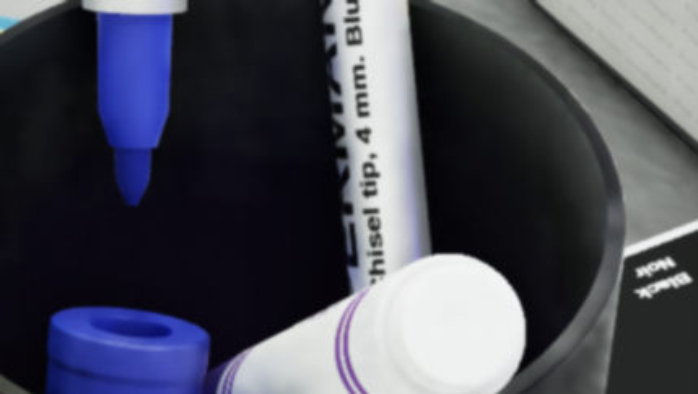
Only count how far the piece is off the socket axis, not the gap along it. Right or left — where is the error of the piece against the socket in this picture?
Left
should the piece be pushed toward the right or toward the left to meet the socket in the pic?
toward the right
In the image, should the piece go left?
No
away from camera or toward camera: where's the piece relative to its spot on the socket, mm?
toward camera, 1.9 mm
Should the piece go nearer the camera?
No
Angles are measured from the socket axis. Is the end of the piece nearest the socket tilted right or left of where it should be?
right
